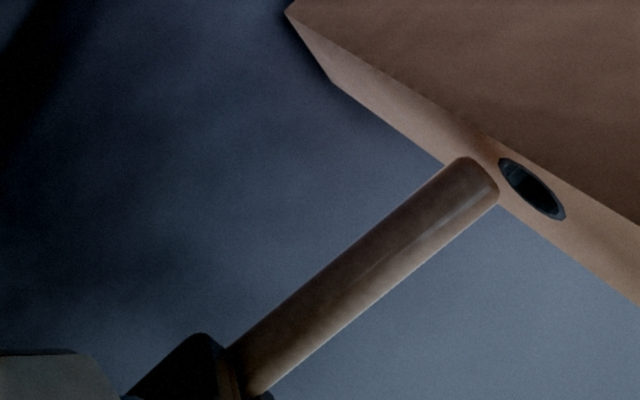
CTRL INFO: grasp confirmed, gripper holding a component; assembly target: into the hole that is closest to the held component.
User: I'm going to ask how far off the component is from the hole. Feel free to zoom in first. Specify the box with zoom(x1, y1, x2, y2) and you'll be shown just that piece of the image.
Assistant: zoom(290, 50, 640, 400)
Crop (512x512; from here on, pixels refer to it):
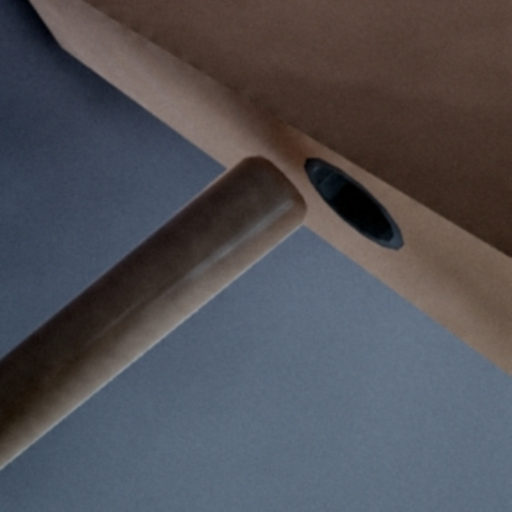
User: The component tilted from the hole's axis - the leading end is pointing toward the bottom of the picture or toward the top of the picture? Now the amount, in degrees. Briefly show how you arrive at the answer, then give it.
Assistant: Leading end at x=281, y=183
30 mm back along its center line: x=67, y=358
If it were straight, that would be at x=74, y=369
The difference has a component of 13.7 px toward the top of the picture
At about 9.27 px/mm, that's 13.7 / 9.27 = 1.5 mm
Its tail end leans asin(1.5 / 30) = 3° that way, so its leading end points toward the bottom of the picture
So: 3 degrees down
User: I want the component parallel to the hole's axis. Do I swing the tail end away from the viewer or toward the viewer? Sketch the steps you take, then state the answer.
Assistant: Leading end at x=281, y=183
30 mm back along its center line: x=67, y=358
If it were straight, that would be at x=74, y=369
The difference has a component of 1.6 px away from the viewer
At about 1.3 px/mm, that's 1.6 / 1.3 = 1.2 mm
Its tail end leans asin(1.2 / 30) = 2° that way, so its leading end points toward the viewer
So: Toward
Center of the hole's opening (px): x=351, y=203
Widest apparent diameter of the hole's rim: 105 px
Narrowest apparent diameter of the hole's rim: 31 px
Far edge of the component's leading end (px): x=275, y=190
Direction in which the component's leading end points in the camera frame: [0.76, -0.64, -0.07]
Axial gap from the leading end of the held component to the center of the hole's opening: 3.2 mm
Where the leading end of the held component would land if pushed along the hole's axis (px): x=303, y=162
